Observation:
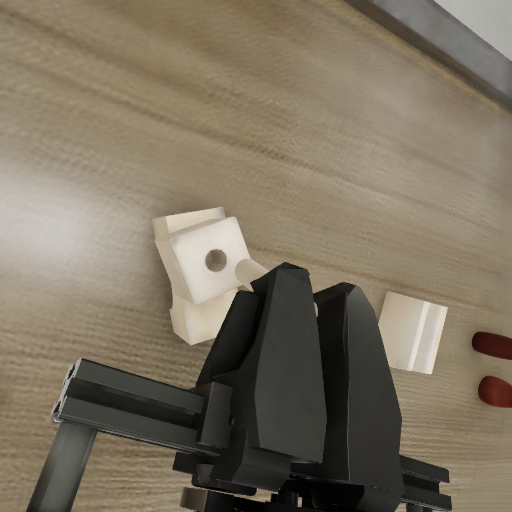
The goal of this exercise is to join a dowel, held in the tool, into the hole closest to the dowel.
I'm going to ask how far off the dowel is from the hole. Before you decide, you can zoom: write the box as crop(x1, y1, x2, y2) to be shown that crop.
crop(200, 220, 300, 320)
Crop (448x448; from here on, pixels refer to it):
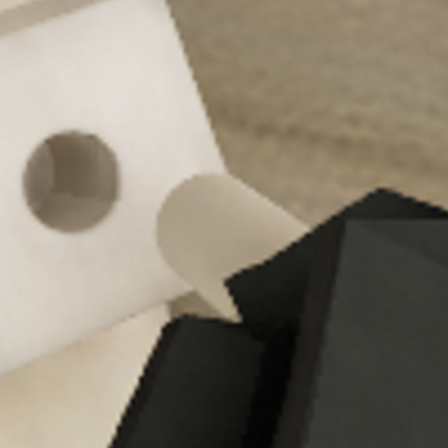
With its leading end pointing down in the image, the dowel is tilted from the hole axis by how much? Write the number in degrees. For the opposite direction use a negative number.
-11
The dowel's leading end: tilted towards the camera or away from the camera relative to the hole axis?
Away
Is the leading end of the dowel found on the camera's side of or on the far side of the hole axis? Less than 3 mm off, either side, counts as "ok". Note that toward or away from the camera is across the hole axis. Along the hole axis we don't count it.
Far side
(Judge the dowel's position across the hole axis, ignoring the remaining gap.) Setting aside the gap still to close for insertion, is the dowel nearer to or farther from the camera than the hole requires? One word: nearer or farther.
farther
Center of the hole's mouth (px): [74, 182]
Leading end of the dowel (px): [206, 225]
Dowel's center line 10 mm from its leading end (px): [246, 256]
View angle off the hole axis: 21 deg
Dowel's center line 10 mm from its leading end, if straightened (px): [260, 234]
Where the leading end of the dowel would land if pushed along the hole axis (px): [115, 209]
